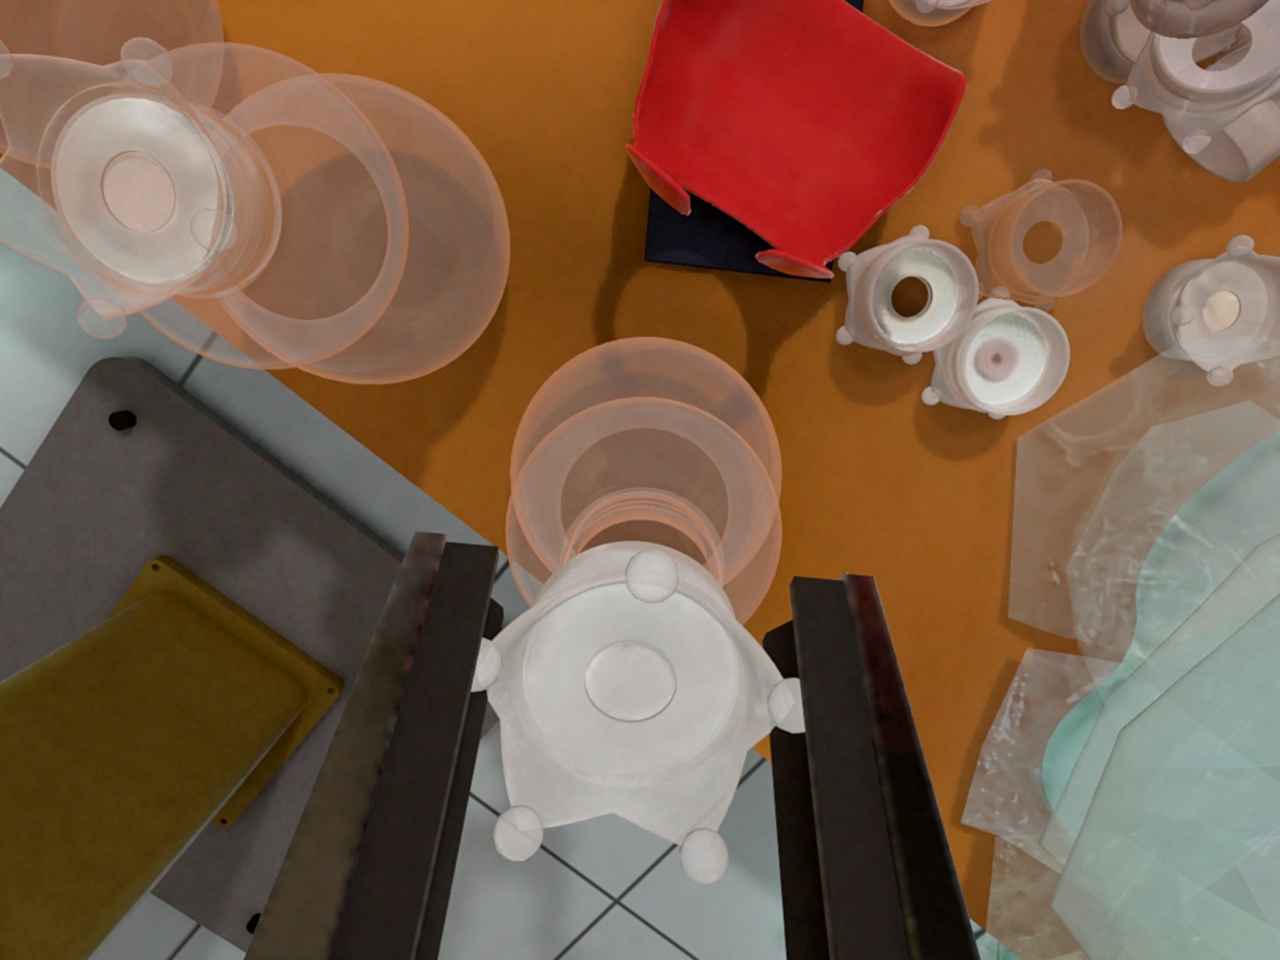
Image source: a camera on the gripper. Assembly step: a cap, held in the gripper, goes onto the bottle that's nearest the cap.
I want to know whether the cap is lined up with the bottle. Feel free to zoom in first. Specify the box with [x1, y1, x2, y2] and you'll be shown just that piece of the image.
[400, 420, 800, 820]
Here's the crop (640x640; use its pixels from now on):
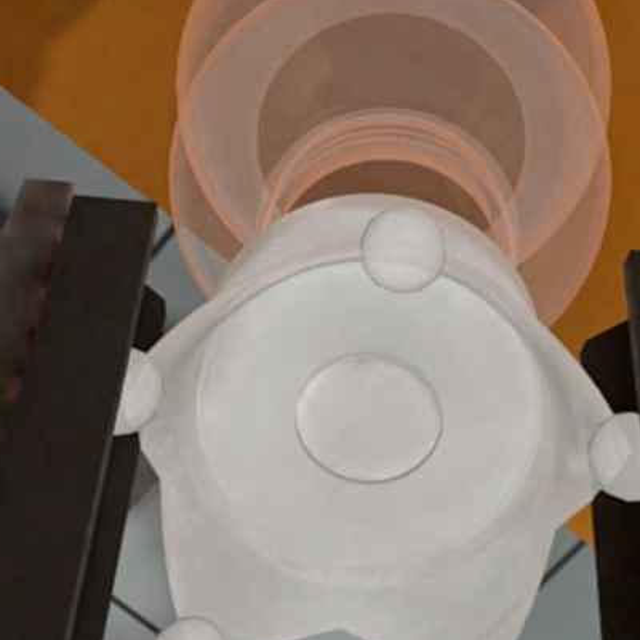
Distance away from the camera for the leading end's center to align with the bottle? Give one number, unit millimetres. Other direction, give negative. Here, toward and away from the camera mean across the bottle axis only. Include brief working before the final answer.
Leading end at (371, 354), bottle at (384, 267)
Gap along the axis ≈ 31.7 mm
Pushed straight on, it lands at (377, 248)
Its miss has a component of 17.8 px toward the camera
Scale that way ≈ 6.58 px/mm
Offset = 17.8 / 6.58 = 2.7 mm
So: 2.7
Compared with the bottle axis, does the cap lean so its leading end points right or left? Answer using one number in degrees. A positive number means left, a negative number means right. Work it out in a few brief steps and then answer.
Leading end at (371, 354)
30 mm back along its center line: (365, 507)
If it were straight, that would be at (361, 513)
The difference has a component of 3.4 px right
At about 11.31 px/mm, that's 3.4 / 11.31 = 0.3 mm
Its back end leans asin(0.3 / 30) = 1° that way, so its leading end points left
So: 1
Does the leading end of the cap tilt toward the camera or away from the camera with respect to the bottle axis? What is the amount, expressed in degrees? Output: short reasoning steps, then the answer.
If it were straight, the cap would be seen about 27° from end-on
It's seen about 26° from end-on
Its back end leans 27 - 26 = 1° toward the camera, so its leading end points away from the camera
So: 1° away
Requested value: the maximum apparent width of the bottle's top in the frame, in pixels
258
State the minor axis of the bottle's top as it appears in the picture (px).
235
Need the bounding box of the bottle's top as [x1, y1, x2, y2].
[256, 147, 512, 382]
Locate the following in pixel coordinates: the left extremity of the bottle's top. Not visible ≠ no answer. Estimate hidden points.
(254, 260)
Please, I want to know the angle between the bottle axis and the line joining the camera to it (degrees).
23
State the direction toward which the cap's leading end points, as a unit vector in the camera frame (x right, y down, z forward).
[0.01, -0.23, 0.97]
